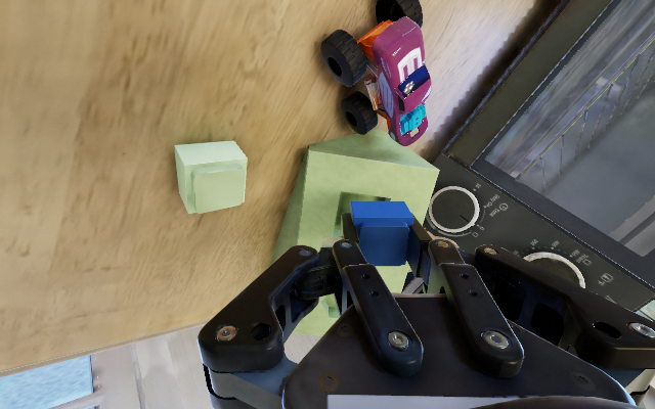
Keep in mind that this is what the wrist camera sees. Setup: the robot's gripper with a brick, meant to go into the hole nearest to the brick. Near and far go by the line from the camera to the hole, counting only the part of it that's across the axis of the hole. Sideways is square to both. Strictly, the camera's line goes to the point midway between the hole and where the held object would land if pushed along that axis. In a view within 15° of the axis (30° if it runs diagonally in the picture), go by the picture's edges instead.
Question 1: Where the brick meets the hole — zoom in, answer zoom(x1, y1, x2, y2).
zoom(320, 140, 470, 290)
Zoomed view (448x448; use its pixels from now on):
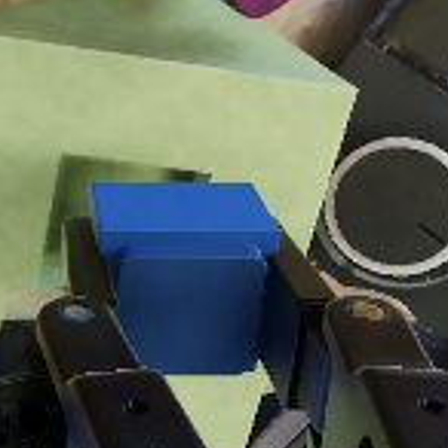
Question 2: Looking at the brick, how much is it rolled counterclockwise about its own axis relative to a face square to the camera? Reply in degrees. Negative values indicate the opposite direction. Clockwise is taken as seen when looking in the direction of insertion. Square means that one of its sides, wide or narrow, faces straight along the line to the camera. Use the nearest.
-20
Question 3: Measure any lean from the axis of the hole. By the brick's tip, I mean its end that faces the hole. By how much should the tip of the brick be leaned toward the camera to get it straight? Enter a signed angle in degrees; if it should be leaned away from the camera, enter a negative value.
-5°
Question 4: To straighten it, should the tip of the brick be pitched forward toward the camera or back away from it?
The tip should be pitched back away from the camera.
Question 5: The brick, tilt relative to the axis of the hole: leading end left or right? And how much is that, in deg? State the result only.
right, 2°
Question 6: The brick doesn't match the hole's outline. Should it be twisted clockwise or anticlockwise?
clockwise
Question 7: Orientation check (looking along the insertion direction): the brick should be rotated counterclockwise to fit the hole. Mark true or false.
False
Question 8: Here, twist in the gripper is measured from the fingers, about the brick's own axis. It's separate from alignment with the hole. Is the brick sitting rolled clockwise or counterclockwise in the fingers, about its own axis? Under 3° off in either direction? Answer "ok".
ok
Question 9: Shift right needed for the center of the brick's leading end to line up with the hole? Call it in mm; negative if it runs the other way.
-7.6
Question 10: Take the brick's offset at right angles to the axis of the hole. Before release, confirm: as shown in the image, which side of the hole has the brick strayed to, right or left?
Right
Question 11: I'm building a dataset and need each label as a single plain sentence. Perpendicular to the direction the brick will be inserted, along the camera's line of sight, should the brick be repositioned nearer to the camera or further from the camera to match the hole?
It should be repositioned further from the camera.
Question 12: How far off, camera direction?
5.3 mm too close to the camera.
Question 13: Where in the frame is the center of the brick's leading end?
(165, 251)
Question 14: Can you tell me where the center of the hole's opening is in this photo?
(121, 232)
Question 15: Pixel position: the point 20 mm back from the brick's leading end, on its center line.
(183, 307)
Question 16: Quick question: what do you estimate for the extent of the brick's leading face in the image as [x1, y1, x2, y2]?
[84, 181, 252, 315]
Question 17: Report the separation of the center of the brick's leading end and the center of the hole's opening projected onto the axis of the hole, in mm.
25.7 mm
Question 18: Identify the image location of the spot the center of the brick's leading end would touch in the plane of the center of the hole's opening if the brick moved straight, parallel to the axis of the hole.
(145, 203)
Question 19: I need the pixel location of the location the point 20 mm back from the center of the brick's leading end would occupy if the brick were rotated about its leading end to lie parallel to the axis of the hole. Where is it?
(184, 299)
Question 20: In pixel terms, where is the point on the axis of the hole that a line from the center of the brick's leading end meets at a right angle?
(137, 283)
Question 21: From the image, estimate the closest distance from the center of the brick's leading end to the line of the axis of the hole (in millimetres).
9.3 mm
